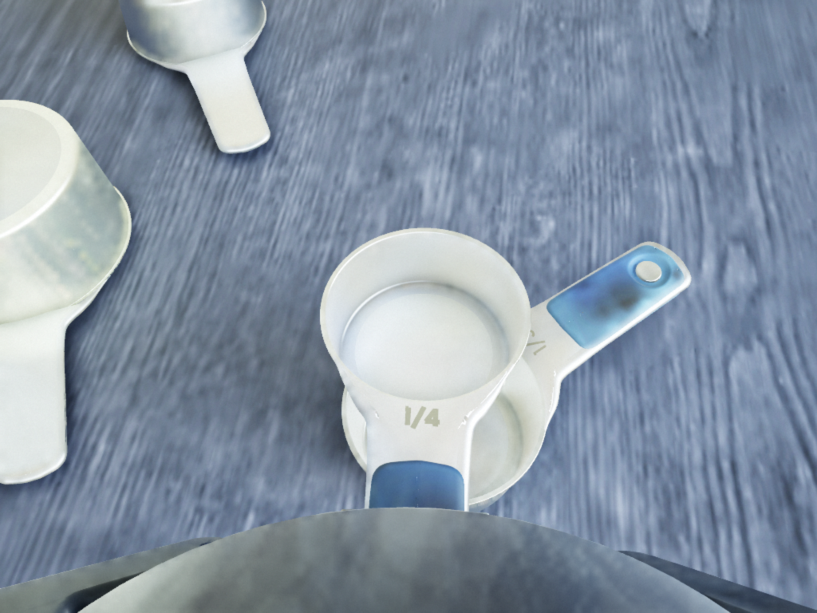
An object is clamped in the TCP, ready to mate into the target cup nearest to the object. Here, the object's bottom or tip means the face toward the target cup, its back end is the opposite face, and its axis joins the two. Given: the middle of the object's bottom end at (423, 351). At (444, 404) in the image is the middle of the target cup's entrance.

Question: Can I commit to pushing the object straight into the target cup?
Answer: Not yet. Shift the object 7.1 mm right and 12.7 mm toward the camera. Then push it straight in.
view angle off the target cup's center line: 24°
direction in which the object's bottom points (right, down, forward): [0.00, 0.55, 0.84]
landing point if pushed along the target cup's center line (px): (423, 368)
